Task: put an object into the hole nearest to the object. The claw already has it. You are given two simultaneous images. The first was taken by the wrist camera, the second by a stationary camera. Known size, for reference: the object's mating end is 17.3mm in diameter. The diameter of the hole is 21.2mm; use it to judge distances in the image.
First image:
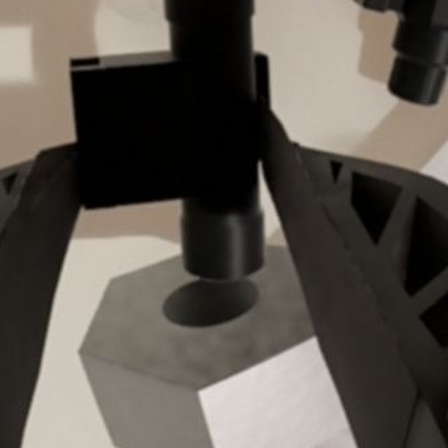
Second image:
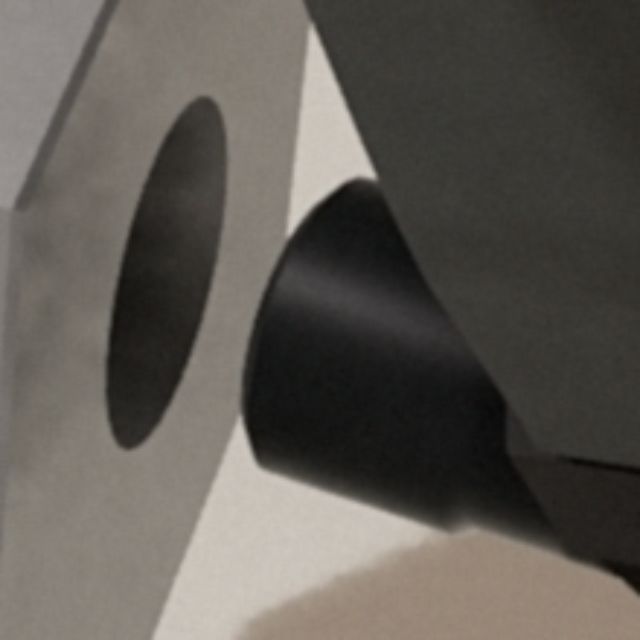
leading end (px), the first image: (224,264)
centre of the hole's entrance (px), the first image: (210,300)
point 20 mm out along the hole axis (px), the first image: (191,219)
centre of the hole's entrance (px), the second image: (168,274)
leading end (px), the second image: (300,320)
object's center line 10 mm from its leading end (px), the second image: (472,374)
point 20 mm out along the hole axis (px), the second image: (515,349)
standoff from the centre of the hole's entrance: 9.2 mm
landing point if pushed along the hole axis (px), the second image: (142,285)
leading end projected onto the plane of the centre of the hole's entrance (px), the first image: (232,300)

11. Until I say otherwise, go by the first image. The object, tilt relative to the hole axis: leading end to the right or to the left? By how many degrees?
left, 8°

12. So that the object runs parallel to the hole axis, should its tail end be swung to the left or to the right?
left

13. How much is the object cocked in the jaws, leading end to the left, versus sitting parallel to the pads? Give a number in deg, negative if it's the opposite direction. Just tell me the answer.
-1

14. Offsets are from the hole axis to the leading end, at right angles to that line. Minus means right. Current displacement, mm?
-4.5 mm

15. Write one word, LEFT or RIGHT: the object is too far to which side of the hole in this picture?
RIGHT

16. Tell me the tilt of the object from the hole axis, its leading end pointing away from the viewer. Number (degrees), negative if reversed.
0

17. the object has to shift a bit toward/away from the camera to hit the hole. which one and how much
away, 2.2 mm

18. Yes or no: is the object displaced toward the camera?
Yes
